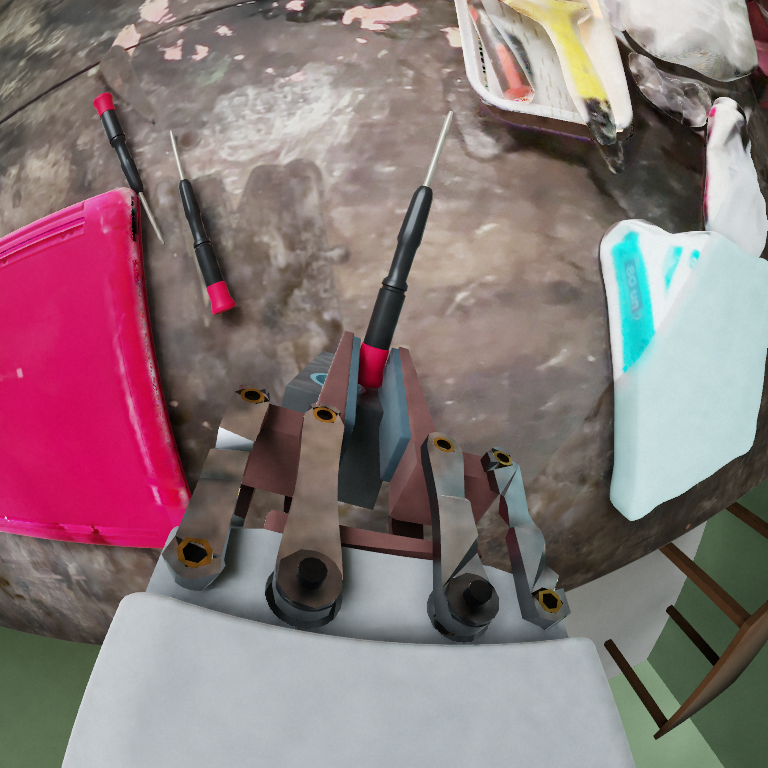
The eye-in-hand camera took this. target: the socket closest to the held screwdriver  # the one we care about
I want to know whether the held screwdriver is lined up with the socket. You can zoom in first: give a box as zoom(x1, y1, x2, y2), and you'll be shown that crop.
zoom(280, 260, 470, 450)
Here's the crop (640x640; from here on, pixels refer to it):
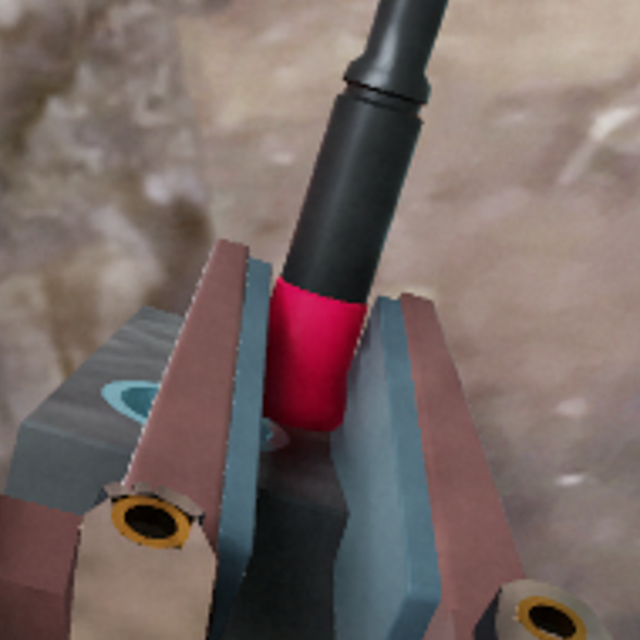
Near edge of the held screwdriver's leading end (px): [284, 426]
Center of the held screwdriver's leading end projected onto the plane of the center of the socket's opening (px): [278, 438]
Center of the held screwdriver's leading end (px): [286, 411]
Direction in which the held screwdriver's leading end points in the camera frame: [-0.29, 0.93, 0.23]
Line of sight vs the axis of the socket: 75.6°
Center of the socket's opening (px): [196, 414]
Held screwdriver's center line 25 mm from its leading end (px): [345, 218]
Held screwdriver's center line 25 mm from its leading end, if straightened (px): [343, 217]
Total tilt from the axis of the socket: 0.9°
